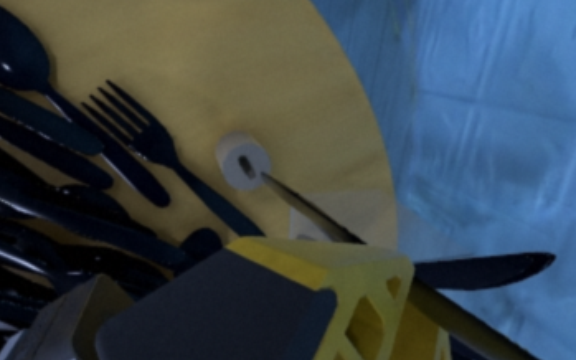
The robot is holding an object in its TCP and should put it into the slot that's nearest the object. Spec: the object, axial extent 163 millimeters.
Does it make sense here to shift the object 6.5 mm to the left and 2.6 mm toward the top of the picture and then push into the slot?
No. Tilt the object's tail end 6° to the left and 4° toward the bottom of the picture, pivoting on its leading end. Then make that move, and guide it straight in.

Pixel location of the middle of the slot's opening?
x=247, y=167

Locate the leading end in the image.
x=263, y=177

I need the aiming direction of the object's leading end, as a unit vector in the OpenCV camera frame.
[-0.41, -0.24, 0.88]

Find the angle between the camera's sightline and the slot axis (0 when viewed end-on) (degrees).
20

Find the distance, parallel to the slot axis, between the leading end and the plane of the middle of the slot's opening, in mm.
Hard to tell from this far: about 2 to 25 mm. A closer look would help.

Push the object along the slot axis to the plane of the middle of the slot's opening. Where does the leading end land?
x=258, y=170

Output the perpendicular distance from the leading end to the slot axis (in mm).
7.0
